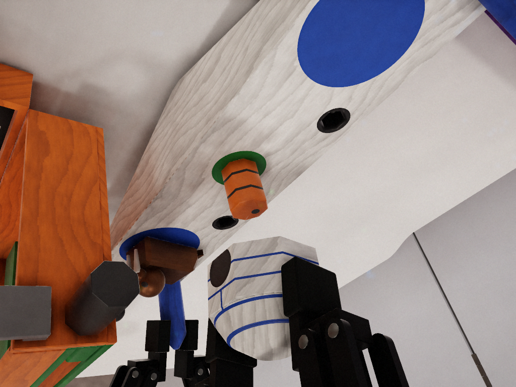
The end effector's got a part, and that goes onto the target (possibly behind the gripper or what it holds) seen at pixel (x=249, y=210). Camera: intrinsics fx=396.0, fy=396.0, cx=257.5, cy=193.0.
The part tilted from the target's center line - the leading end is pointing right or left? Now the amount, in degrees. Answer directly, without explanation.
Right, 7°
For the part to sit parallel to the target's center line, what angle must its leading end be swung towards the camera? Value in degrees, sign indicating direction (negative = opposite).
+7
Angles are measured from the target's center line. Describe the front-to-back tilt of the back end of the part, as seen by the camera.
Leaning toward the camera
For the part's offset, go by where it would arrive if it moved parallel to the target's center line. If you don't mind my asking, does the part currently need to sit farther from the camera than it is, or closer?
farther
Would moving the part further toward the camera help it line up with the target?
No
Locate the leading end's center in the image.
[263, 266]
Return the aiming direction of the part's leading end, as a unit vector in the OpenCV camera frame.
[-0.10, -0.77, 0.63]
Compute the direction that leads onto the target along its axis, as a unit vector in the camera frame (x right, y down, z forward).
[-0.22, -0.81, 0.54]
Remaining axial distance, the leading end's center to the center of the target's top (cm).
2.6 cm
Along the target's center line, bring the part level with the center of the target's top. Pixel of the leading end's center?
[248, 207]
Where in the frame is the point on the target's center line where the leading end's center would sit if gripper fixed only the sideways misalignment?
[265, 269]
